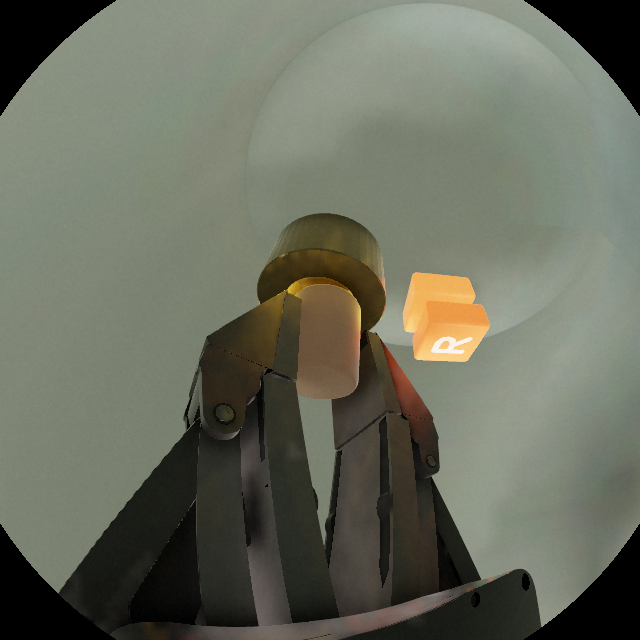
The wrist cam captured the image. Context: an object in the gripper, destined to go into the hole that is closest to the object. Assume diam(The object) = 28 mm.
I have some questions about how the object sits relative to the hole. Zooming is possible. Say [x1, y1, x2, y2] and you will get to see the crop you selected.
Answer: [190, 220, 370, 400]
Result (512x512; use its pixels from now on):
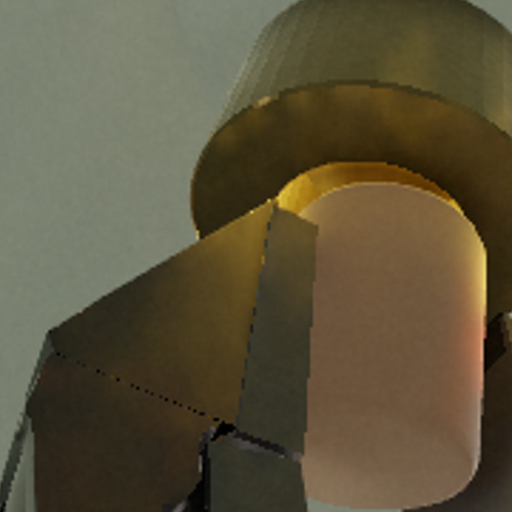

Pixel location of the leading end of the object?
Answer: (386, 249)

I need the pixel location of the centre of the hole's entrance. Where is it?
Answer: (369, 238)

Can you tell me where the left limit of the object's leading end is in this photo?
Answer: (290, 234)

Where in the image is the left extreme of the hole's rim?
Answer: (270, 222)

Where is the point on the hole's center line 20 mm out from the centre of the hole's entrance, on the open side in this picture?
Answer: (349, 352)

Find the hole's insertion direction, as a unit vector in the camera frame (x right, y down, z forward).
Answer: [0.13, -0.75, 0.64]

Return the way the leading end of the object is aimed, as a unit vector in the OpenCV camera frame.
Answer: [0.12, -0.76, 0.64]

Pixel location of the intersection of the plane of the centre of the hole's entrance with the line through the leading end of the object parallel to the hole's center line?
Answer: (387, 241)

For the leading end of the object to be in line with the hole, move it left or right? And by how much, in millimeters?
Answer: Left, 2.7 mm

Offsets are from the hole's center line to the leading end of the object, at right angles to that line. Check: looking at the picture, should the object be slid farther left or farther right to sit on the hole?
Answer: Farther left

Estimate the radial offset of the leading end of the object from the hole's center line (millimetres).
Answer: 2.7 mm

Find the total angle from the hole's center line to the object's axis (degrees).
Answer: 1°
